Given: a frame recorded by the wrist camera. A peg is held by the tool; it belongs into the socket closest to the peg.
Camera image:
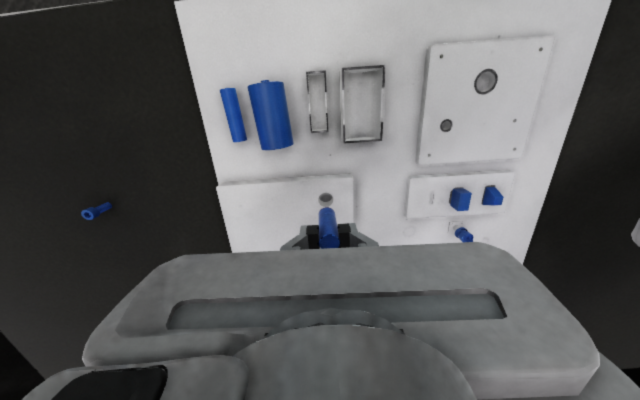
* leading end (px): x=326, y=214
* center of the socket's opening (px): x=325, y=199
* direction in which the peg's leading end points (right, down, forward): [-0.01, -0.37, 0.93]
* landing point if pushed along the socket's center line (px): x=325, y=198
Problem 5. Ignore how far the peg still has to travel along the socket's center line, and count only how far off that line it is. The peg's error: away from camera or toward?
Toward the camera.
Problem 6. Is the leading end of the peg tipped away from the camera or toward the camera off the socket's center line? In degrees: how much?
away, 1°
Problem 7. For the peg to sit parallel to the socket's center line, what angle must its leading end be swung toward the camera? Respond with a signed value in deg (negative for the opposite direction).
1
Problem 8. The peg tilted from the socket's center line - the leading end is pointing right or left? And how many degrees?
0°
